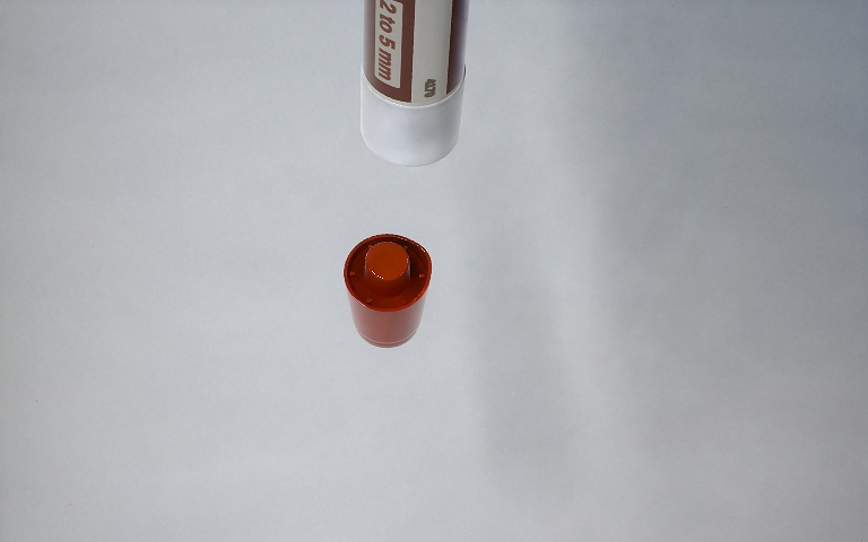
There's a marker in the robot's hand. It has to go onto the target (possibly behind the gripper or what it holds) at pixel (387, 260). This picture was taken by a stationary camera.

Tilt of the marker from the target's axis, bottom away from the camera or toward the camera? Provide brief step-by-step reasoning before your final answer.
Bottom at (410, 128)
20 mm back along its center line: (414, 53)
If it were straight, that would be at (412, 66)
The difference has a component of 13.8 px away from the camera
At about 5.05 px/mm, that's 13.8 / 5.05 = 2.7 mm
Its tail end leans asin(2.7 / 20) = 8° that way, so its bottom points toward the camera
Answer: toward
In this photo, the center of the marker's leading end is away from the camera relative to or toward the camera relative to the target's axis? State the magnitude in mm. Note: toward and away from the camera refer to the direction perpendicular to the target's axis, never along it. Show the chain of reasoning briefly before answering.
Bottom at (410, 128), target at (387, 260)
Gap along the axis ≈ 59.5 mm
Pushed straight on, it lands at (406, 276)
Its miss has a component of 16.4 px toward the camera
Scale that way ≈ 4.34 px/mm
Offset = 16.4 / 4.34 = 3.8 mm
Answer: toward, 3.8 mm
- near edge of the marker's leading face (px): (410, 167)
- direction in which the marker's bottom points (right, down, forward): [-0.04, 0.56, 0.83]
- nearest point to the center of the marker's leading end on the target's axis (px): (388, 109)
